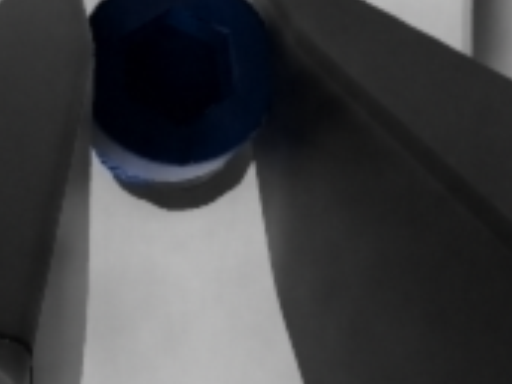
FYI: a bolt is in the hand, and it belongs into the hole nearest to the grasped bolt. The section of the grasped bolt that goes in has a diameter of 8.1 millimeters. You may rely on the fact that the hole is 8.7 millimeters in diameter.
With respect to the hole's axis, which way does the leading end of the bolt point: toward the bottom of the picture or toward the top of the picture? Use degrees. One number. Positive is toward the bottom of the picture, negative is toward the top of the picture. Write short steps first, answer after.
Leading end at [138, 130]
20 mm back along its center line: [164, 87]
If it were straight, that would be at [134, 201]
The difference has a component of 109.5 px toward the top of the picture
At about 14.43 px/mm, that's 109.5 / 14.43 = 7.6 mm
Its back end leans asin(7.6 / 20) = 22° that way, so its leading end points toward the bottom of the picture
Answer: +22

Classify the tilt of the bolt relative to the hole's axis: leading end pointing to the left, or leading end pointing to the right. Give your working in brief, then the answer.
Leading end at [138, 130]
20 mm back along its center line: [164, 87]
If it were straight, that would be at [134, 201]
The difference has a component of 28.3 px to the right
At about 14.87 px/mm, that's 28.3 / 14.87 = 1.9 mm
Its back end leans asin(1.9 / 20) = 5° that way, so its leading end points to the left
Answer: left

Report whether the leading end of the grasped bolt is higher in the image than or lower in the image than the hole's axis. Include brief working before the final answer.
Leading end at [138, 130], hole at [176, 138]
Gap along the axis ≈ 3.4 mm
Pushed straight in, it lands at [139, 120]
Its miss has a component of 16.6 px toward the top of the picture
Scale that way ≈ 11.98 px/mm
Offset = 16.6 / 11.98 = 1.4 mm
Answer: higher

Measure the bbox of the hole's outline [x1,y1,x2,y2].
[122, 85, 231, 190]

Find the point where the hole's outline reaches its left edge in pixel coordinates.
[122, 136]

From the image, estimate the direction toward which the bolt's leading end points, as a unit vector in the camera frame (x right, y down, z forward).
[0.01, 0.26, 0.97]

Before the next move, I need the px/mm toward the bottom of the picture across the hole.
12.0

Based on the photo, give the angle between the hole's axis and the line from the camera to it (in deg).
14
